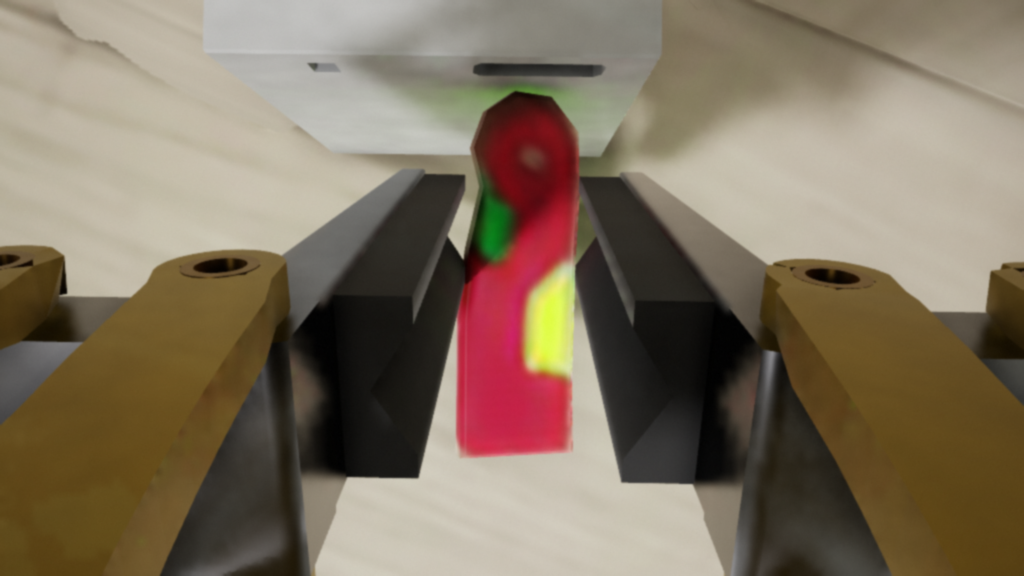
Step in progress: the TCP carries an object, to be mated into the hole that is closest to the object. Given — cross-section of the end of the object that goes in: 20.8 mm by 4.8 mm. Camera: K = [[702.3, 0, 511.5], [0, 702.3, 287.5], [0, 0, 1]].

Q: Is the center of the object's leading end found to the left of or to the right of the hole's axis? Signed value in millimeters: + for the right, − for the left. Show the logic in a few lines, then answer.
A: Leading end at (527, 92), hole at (538, 70)
Gap along the axis ≈ 0.8 mm
Pushed straight in, it lands at (527, 87)
Its miss has a component of 10.4 px to the left
Scale that way ≈ 5.67 px/mm
Offset = 10.4 / 5.67 = 1.8 mm
So: -1.8
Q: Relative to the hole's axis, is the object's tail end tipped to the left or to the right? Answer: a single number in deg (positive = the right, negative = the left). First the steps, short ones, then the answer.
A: Leading end at (527, 92)
50 mm back along its center line: (520, 353)
If it were straight, that would be at (523, 364)
The difference has a component of 4.7 px to the left
At about 5.25 px/mm, that's 4.7 / 5.25 = 0.9 mm
Its tail end leans asin(0.9 / 50) = 1° that way, so its leading end points to the right
So: -1
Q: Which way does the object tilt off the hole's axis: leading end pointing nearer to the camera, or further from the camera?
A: nearer
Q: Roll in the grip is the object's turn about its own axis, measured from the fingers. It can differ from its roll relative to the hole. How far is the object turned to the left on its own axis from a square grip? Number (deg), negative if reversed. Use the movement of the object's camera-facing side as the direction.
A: -13
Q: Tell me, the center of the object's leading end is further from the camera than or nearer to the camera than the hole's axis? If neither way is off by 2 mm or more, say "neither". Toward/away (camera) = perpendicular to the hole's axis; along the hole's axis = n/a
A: further
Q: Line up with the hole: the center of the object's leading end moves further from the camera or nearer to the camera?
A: nearer
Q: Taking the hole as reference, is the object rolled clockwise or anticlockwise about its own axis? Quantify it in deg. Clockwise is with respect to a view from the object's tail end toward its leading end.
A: clockwise, 13°
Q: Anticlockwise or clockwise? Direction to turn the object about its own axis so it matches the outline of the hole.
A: anticlockwise
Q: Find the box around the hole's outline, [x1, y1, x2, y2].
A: [472, 63, 606, 76]
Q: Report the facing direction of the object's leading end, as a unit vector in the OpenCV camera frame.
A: [0.03, -0.98, -0.21]
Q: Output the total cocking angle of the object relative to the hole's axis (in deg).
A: 13°
